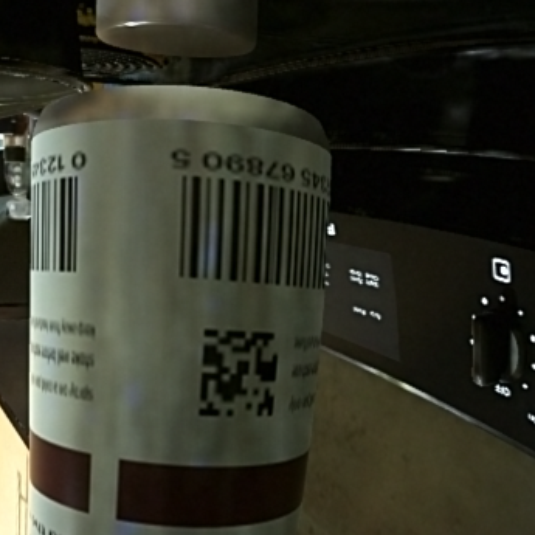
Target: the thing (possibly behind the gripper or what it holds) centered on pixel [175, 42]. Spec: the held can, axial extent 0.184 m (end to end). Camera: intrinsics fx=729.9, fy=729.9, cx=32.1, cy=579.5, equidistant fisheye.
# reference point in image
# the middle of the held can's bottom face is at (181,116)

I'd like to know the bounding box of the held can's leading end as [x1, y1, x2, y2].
[40, 83, 324, 141]

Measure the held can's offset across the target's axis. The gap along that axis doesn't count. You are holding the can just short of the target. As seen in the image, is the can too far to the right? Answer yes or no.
Yes

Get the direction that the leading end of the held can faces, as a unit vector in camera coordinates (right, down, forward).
[0.01, -0.91, -0.42]

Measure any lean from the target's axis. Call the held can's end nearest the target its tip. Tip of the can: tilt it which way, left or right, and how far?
2° to the right

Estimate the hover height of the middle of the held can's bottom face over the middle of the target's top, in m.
0.0116

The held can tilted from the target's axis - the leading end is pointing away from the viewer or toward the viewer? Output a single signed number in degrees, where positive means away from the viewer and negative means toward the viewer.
5

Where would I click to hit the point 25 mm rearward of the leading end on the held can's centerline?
(178,249)

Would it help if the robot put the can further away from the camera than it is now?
No

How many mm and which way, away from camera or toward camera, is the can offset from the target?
11.5 mm away from the camera.

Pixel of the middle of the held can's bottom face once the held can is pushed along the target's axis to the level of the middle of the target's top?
(184,56)

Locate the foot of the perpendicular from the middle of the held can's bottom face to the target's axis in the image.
(173,107)

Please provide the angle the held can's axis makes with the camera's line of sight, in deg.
78
